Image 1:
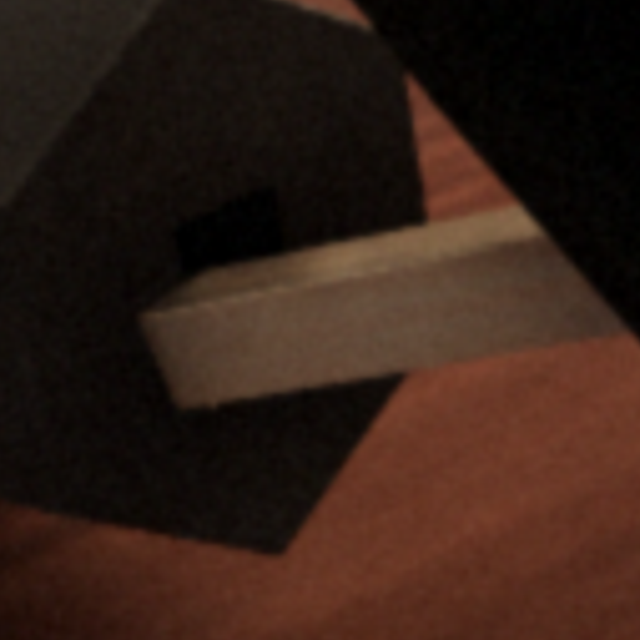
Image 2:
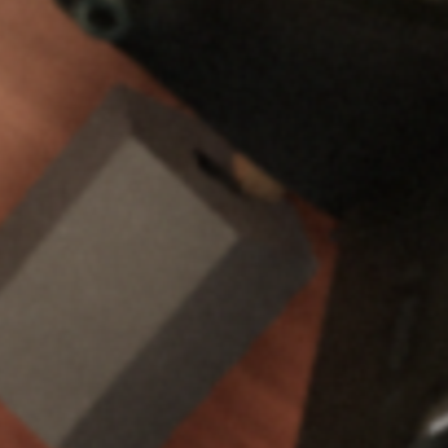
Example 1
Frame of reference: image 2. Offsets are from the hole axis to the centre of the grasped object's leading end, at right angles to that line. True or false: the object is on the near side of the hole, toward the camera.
False

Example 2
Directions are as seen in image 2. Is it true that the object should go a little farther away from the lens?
No

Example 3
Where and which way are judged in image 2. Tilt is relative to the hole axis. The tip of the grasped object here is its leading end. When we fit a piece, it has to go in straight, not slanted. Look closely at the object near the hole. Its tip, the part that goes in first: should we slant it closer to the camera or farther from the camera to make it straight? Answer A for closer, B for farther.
A

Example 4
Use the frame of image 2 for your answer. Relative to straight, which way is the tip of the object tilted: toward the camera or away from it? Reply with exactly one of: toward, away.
away

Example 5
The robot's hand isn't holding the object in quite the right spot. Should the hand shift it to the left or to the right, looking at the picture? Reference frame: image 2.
It should shift it to the left.
